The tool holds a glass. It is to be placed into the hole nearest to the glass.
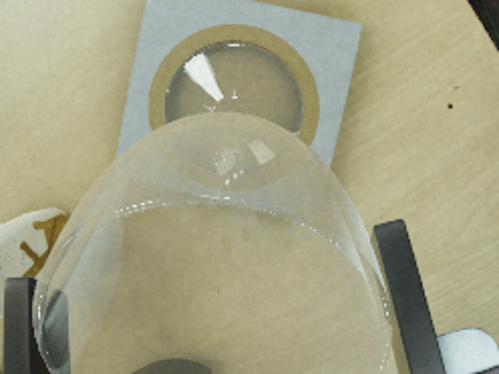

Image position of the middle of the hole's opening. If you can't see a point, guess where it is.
(233, 110)

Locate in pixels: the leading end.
(233, 111)

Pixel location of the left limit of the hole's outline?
(164, 108)

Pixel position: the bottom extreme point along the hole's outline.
(233, 176)

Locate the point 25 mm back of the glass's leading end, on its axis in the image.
(231, 123)

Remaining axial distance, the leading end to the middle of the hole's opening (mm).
Can't tell exactly from nearly end-on: roughly 0 to 30 mm. A side view would help.

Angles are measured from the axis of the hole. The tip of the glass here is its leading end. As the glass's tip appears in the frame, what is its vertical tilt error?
Tip tilted up

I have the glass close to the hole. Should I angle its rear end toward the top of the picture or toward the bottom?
Top

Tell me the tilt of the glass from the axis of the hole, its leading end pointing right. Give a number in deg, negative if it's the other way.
-1
